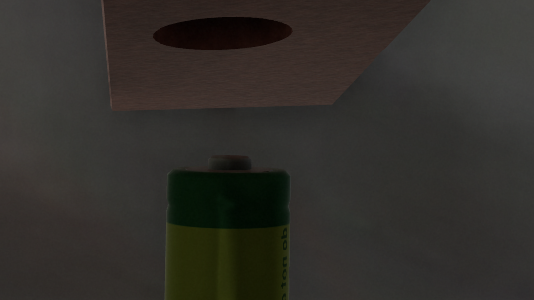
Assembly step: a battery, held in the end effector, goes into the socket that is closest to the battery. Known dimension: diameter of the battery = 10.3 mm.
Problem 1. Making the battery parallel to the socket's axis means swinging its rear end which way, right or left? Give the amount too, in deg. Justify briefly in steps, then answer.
Leading end at [229, 156]
10 mm back along its center line: [227, 277]
If it were straight, that would be at [234, 278]
The difference has a component of 7.1 px left
At about 12.18 px/mm, that's 7.1 / 12.18 = 0.6 mm
Its rear end leans asin(0.6 / 10) = 3° that way, so its leading end points right
Answer: 3° right
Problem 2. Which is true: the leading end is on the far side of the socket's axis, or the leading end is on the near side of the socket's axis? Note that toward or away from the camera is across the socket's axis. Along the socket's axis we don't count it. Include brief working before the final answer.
Leading end at [229, 156], socket at [222, 34]
Gap along the axis ≈ 9.4 mm
Pushed straight in, it lands at [225, 46]
Its miss has a component of 12.9 px to the far side
Scale that way ≈ 2.7 px/mm
Offset = 12.9 / 2.7 = 4.8 mm
Answer: far side
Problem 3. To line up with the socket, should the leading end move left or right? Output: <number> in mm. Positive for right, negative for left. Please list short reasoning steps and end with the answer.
Leading end at [229, 156], socket at [222, 34]
Gap along the axis ≈ 9.4 mm
Pushed straight in, it lands at [225, 46]
Its miss has a component of 1.9 px right
Scale that way ≈ 11.99 px/mm
Offset = 1.9 / 11.99 = 0.2 mm
Answer: -0.2
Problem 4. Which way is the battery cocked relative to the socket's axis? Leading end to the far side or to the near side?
near side
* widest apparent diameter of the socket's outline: 141 px
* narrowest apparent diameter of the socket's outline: 32 px
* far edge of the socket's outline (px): [223, 49]
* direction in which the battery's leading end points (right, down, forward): [0.02, -1.00, 0.06]
